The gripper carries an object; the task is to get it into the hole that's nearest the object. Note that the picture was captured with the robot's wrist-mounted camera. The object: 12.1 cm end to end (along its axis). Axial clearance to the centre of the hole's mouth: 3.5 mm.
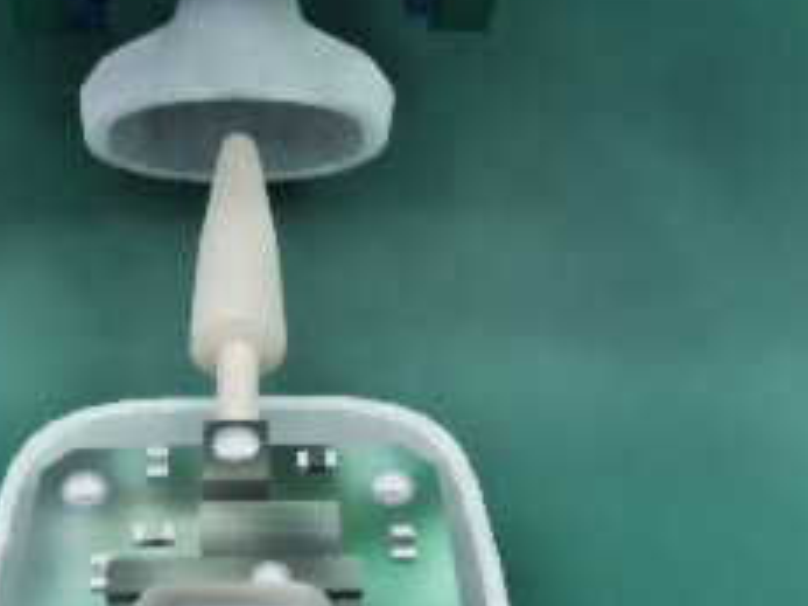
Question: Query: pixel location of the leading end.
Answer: [238, 146]
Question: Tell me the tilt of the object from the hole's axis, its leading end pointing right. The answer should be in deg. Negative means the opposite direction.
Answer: 0
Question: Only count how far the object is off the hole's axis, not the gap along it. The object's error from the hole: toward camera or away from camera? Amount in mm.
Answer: Toward camera, 2.3 mm.
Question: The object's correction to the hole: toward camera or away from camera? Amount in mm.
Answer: Away from camera, 2.3 mm.
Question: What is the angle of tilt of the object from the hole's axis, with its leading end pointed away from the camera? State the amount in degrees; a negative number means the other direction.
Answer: 8
